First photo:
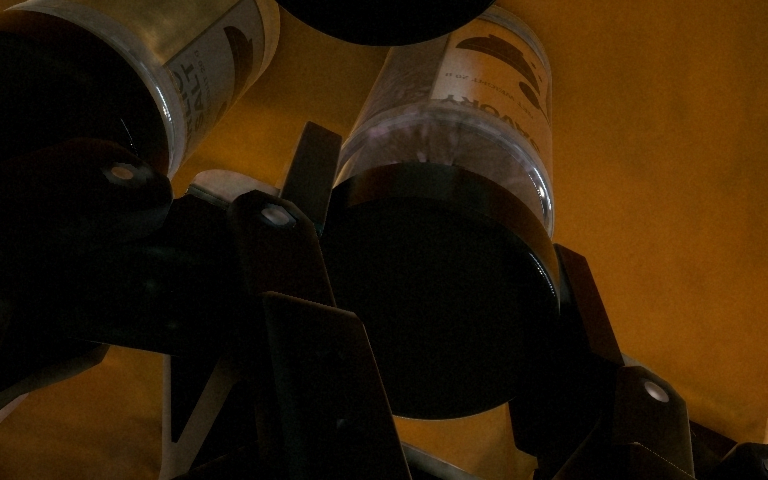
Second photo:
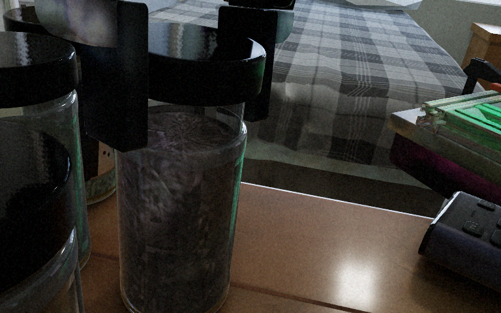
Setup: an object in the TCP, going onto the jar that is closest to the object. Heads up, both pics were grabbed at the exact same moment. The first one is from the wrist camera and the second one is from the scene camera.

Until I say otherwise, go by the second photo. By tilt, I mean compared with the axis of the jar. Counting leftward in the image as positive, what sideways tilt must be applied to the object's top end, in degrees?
2°
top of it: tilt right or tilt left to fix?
left
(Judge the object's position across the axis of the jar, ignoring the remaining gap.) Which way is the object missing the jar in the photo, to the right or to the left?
It's missing it to the right.
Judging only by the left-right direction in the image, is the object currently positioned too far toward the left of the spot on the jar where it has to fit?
No
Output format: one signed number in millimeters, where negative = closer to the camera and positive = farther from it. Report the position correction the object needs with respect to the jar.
1
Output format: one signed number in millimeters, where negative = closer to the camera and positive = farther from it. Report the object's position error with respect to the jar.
-1
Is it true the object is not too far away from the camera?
Yes
